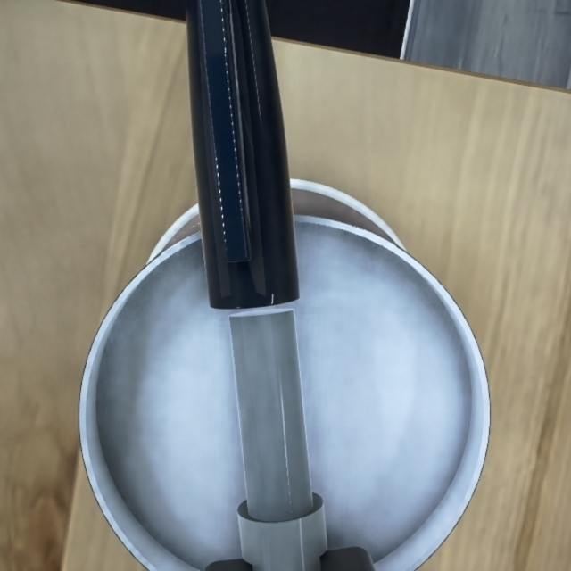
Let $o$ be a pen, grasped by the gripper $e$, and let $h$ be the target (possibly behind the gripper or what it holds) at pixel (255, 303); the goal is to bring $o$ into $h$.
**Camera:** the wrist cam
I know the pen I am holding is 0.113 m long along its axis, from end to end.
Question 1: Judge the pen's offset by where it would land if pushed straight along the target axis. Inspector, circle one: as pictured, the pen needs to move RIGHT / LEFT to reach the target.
Left

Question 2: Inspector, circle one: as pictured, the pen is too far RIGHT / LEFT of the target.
Right

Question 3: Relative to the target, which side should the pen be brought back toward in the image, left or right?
Left

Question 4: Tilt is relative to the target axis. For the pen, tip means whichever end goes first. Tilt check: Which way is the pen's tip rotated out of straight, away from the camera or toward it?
The tip is rotated 2° away from the camera.

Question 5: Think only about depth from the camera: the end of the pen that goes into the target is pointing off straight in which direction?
Away from the camera

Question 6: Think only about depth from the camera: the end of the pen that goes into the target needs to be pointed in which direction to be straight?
Toward the camera
